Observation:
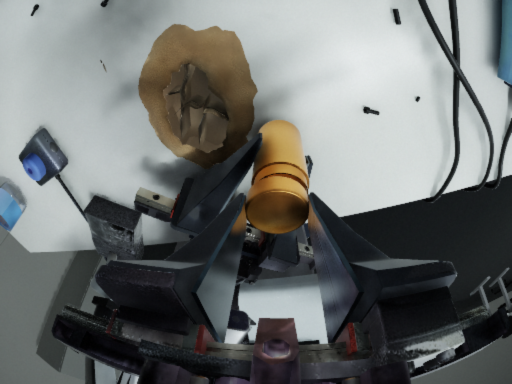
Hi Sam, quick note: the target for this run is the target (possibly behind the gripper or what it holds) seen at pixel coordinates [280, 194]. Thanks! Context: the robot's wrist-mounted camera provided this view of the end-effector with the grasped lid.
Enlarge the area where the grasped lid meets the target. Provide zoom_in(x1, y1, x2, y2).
zoom_in(220, 150, 330, 260)
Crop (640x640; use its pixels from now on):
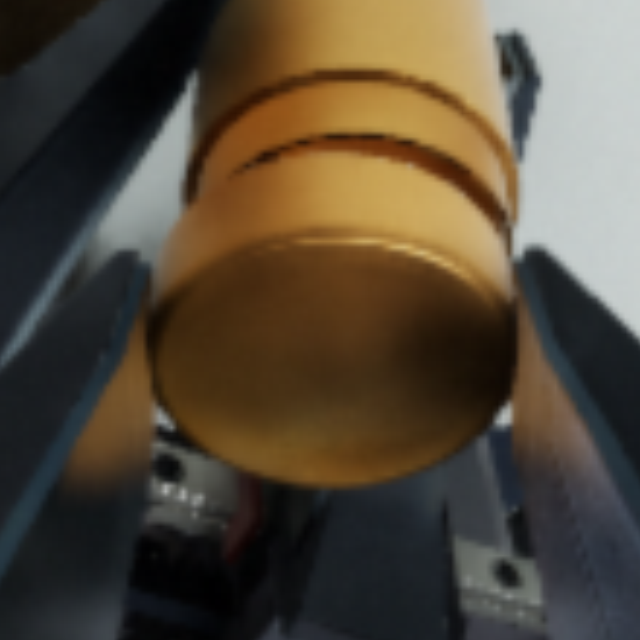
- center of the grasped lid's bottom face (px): [332, 294]
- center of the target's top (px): [352, 260]
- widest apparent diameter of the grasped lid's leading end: 357 px
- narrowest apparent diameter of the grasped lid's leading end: 262 px
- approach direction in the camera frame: [0.06, -0.68, 0.73]
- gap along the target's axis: 3.1 mm
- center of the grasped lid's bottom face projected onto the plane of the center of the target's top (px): [332, 272]

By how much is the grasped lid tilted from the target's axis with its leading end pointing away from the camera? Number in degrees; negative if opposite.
+2

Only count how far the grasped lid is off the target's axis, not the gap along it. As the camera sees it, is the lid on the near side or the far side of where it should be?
the far side
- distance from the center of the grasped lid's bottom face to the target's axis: 2.5 mm
